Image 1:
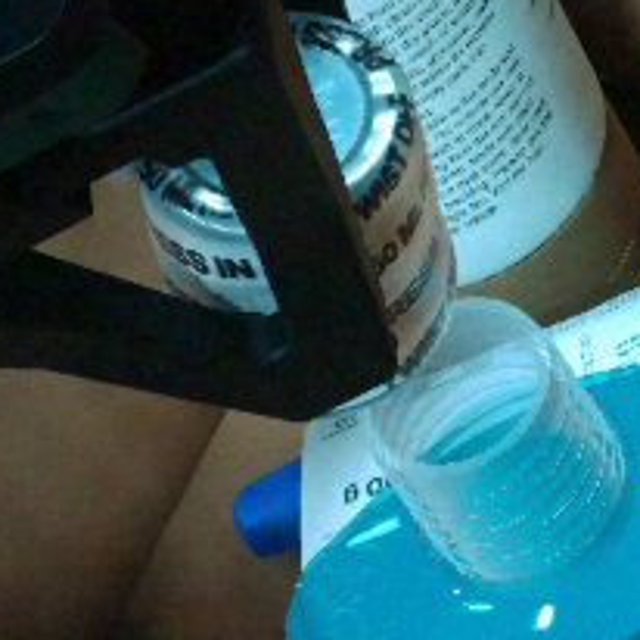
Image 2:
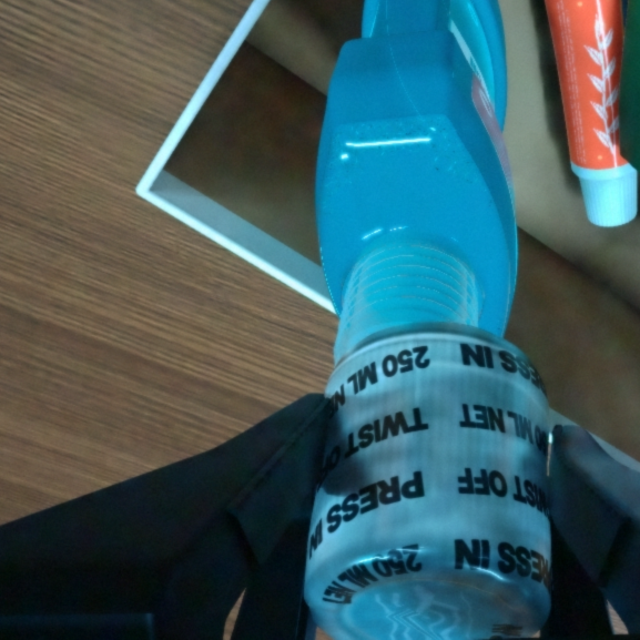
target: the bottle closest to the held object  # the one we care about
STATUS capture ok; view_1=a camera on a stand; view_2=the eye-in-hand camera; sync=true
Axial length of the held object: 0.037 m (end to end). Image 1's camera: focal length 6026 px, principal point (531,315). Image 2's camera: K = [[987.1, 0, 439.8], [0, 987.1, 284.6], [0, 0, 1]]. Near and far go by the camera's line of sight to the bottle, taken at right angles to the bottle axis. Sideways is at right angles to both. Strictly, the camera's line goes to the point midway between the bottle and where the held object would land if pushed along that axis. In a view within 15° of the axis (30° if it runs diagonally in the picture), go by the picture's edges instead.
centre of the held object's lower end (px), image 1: (319,312)
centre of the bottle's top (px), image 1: (452,385)
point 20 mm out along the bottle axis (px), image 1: (389,294)
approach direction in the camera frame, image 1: [0.34, 0.52, 0.79]
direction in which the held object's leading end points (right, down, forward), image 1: [0.12, 0.58, 0.81]
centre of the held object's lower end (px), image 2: (436,384)
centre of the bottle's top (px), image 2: (403,378)
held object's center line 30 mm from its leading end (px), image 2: (429,571)
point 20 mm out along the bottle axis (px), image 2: (395,463)
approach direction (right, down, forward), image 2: [0.03, -0.56, 0.83]
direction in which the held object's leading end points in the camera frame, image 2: [0.03, -0.74, 0.67]
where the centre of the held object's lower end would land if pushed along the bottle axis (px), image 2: (439,330)
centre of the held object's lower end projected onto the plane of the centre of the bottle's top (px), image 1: (362,373)

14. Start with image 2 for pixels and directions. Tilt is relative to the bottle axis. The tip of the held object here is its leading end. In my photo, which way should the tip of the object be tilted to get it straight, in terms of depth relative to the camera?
Away from the camera

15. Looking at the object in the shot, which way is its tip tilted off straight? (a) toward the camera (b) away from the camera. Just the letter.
a

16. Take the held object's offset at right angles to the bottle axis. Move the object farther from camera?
Yes

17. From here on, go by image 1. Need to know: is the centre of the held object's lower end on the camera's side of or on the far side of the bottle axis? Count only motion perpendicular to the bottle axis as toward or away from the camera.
far side

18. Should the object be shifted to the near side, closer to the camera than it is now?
Yes
